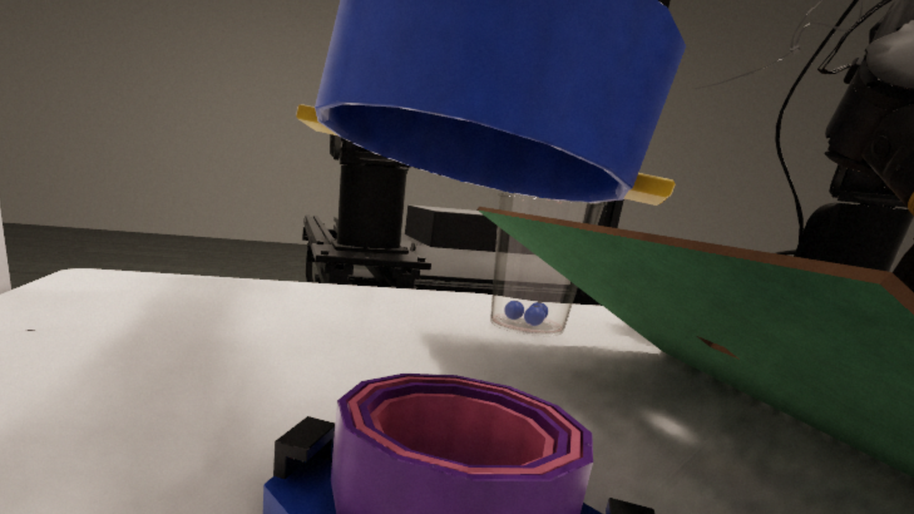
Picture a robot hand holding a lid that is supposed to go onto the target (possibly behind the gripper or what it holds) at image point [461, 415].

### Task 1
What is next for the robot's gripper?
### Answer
Tilt the lid's top 9° left and 7° to the near side, pivoting on its lower end. Shift the lid 8.1 mm right and 5.5 mm to the near side. Then push it straight on.

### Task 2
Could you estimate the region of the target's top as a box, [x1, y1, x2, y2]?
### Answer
[337, 373, 595, 480]

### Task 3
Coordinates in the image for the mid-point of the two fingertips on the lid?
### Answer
(516, 18)

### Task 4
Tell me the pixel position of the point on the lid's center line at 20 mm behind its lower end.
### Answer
(493, 66)

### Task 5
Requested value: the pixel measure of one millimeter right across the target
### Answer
4.1

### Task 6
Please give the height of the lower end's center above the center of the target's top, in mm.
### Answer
60.1

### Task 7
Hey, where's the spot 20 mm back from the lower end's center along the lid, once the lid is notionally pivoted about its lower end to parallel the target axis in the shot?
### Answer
(479, 61)

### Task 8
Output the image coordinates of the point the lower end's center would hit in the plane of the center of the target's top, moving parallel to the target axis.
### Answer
(431, 402)

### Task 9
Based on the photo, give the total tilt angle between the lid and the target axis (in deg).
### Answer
12
